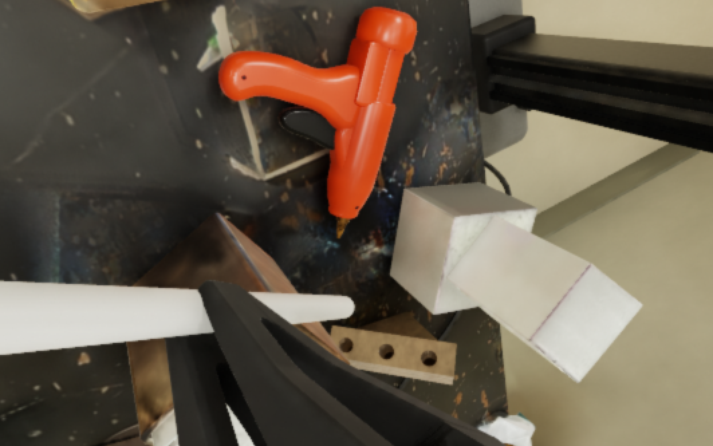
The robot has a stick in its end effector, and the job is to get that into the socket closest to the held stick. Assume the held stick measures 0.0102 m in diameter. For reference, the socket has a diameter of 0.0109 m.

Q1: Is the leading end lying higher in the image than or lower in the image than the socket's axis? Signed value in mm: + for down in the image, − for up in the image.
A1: 0.0

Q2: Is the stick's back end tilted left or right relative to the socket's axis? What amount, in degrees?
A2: 7° left

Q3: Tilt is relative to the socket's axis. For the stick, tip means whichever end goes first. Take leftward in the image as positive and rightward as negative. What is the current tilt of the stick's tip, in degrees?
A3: -7°

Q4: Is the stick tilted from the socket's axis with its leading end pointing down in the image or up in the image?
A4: up

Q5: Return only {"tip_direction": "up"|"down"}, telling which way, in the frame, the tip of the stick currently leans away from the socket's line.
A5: {"tip_direction": "up"}
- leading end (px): (344, 307)
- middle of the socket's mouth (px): (386, 351)
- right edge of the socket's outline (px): (394, 351)
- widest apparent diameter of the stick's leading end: 22 px
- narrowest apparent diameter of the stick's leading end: 21 px
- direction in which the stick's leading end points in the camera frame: [0.34, 0.15, 0.93]

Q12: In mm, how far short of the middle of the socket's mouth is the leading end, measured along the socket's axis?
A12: Hard to tell from nearly end-on: about 126 to 164 mm. A look from the side would settle it.
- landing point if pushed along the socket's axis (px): (378, 351)
